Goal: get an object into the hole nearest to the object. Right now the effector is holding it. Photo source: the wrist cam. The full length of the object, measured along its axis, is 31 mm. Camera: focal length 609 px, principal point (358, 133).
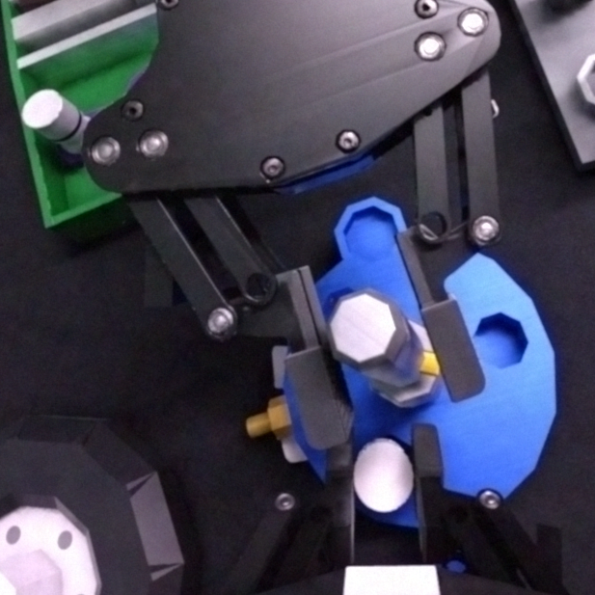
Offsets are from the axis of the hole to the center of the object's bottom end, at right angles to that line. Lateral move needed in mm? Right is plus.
2.1 mm

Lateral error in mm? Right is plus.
-2.1 mm

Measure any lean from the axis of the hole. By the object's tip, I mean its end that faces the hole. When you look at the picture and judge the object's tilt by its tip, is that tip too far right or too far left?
The tip is too far left.
